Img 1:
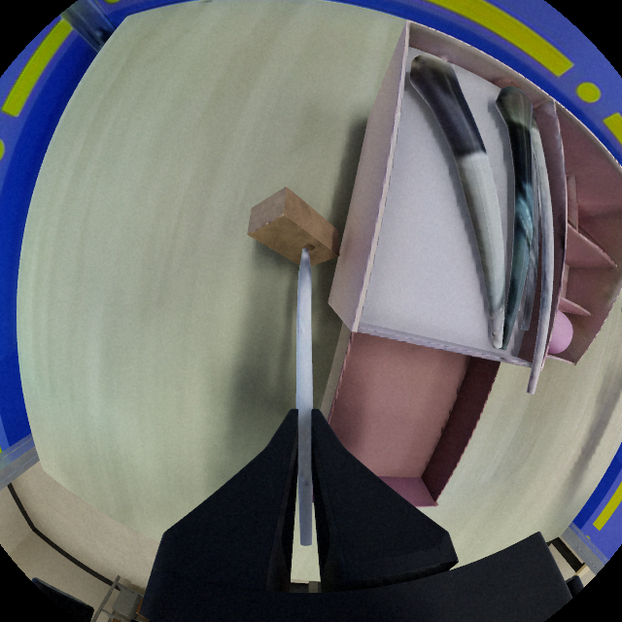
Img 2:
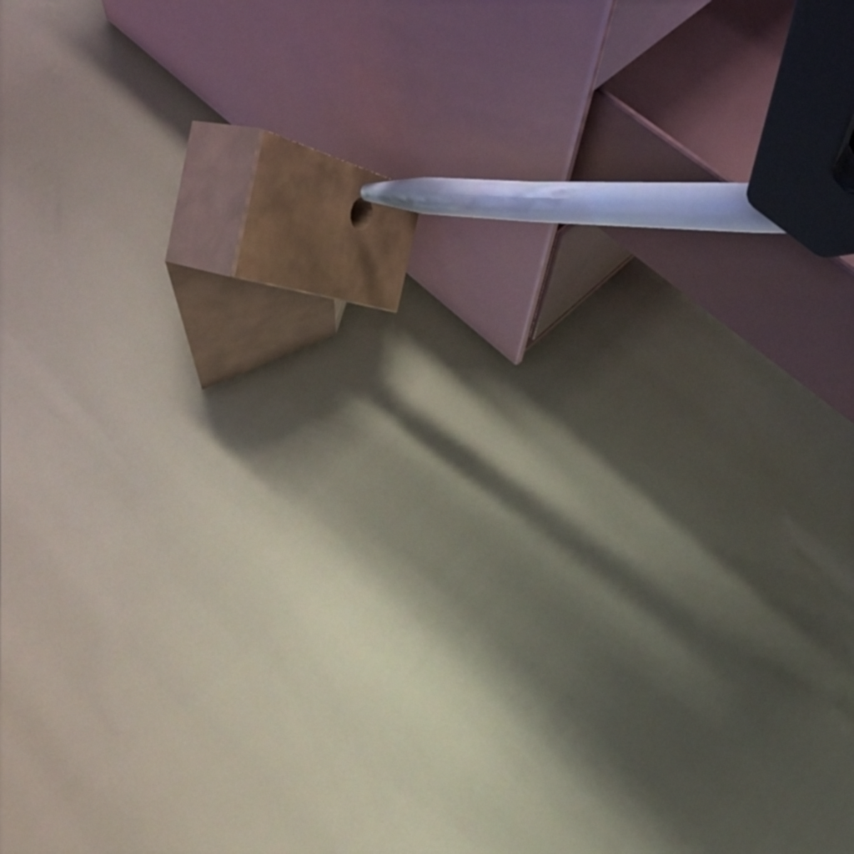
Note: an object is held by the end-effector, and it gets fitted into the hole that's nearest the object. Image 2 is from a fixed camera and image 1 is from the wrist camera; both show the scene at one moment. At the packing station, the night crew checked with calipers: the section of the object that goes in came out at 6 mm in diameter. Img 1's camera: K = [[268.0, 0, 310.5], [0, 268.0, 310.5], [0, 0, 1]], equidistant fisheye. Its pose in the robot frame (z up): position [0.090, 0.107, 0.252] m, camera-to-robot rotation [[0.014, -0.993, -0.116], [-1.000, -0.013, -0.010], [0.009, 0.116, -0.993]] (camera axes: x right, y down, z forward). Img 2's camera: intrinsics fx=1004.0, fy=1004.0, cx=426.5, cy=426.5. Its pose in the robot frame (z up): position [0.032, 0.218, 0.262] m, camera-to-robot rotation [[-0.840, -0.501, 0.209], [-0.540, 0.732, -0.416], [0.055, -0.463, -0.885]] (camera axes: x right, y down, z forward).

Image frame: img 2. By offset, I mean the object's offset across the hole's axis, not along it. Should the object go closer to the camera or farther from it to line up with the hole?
Farther
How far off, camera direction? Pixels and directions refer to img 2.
6.9 mm too close to the camera.
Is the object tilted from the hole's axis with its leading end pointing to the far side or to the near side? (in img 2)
Far side
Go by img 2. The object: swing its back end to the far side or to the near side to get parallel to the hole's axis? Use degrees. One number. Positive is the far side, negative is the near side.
+4
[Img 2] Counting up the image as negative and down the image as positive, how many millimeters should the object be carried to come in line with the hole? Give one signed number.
+4.3 mm
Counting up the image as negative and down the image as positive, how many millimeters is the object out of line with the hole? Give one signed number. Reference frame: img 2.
-4.3 mm
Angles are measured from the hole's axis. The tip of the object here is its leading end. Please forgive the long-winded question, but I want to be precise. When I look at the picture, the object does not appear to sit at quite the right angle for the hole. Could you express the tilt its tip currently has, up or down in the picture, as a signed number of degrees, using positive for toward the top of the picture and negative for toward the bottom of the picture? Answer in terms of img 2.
-4°
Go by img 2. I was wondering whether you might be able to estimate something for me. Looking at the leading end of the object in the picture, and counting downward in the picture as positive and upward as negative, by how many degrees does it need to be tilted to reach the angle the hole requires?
-4°
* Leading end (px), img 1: (305, 249)
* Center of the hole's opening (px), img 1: (309, 247)
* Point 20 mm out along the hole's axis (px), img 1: (308, 278)
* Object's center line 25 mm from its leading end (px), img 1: (305, 290)
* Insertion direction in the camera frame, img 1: [0.01, -0.94, 0.33]
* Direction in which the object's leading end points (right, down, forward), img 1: [0.00, -0.91, 0.42]
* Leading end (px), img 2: (366, 192)
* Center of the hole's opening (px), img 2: (361, 213)
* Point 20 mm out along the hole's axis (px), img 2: (437, 226)
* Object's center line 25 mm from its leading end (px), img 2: (465, 195)
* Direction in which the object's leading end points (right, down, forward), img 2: [-0.75, -0.17, 0.64]
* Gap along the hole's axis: 6.6 mm
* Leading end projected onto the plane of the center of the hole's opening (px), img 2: (341, 188)
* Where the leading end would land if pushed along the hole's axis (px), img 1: (305, 239)
